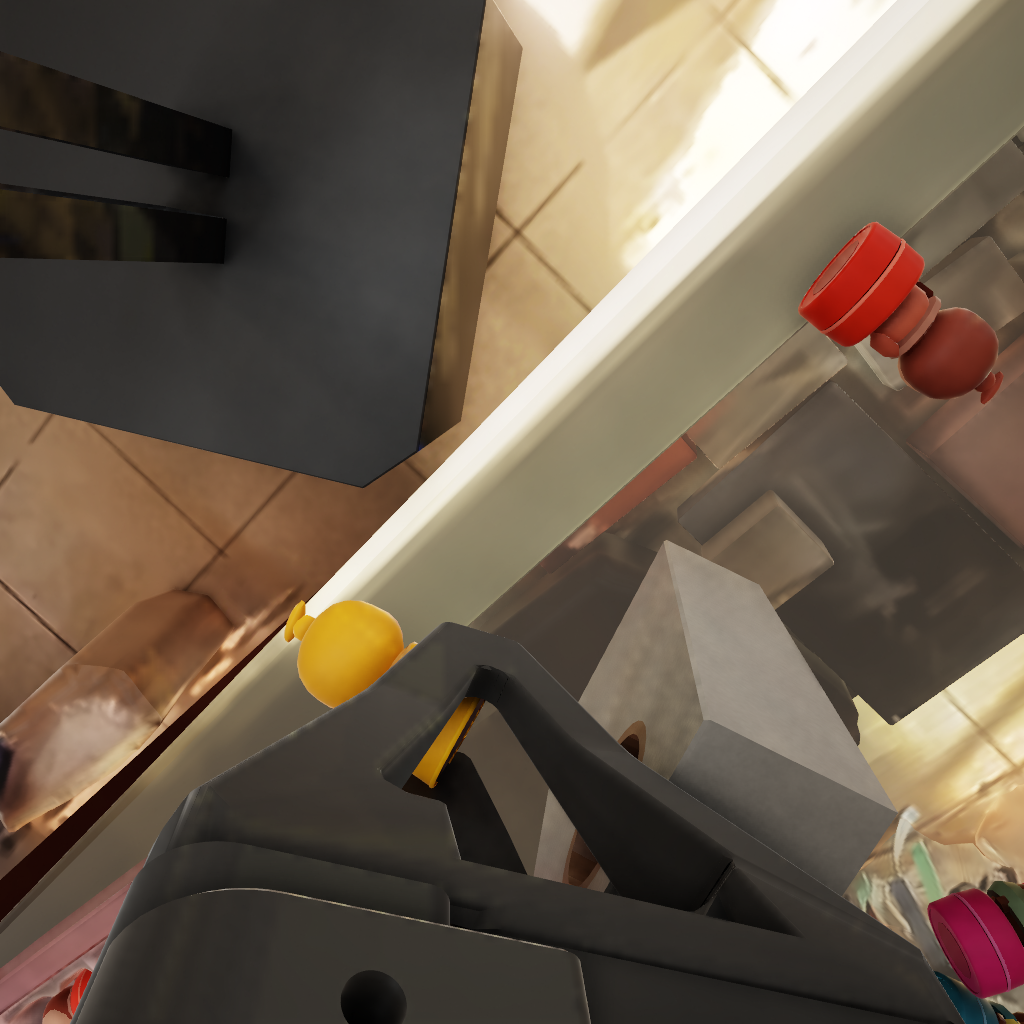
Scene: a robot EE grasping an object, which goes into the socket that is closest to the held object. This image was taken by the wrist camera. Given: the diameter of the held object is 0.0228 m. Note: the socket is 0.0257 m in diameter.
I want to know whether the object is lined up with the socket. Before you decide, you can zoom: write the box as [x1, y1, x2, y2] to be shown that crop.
[320, 494, 850, 1024]
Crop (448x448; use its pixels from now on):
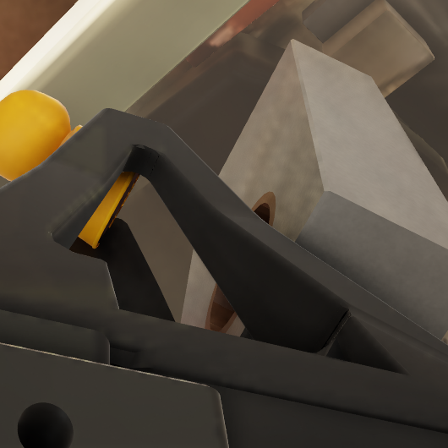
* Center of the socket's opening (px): (239, 265)
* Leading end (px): (125, 195)
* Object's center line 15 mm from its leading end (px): (61, 157)
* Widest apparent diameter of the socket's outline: 140 px
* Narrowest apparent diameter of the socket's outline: 29 px
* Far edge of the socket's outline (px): (227, 259)
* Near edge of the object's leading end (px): (123, 193)
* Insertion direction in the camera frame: [0.90, 0.44, -0.04]
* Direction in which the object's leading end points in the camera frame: [0.87, 0.48, -0.13]
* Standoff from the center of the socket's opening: 25.3 mm
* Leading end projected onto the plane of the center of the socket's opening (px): (241, 254)

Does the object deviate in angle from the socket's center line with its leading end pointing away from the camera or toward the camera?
Toward

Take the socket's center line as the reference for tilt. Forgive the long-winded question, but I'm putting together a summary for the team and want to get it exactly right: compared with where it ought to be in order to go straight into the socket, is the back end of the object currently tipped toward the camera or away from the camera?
Away

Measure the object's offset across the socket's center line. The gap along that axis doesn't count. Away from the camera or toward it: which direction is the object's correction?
Toward the camera.

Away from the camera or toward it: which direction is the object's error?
Away from the camera.

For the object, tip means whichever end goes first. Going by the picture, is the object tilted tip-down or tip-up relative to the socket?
tip-down

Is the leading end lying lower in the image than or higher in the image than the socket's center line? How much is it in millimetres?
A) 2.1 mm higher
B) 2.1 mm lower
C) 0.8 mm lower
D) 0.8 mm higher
A

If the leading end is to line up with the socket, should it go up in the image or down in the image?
Down
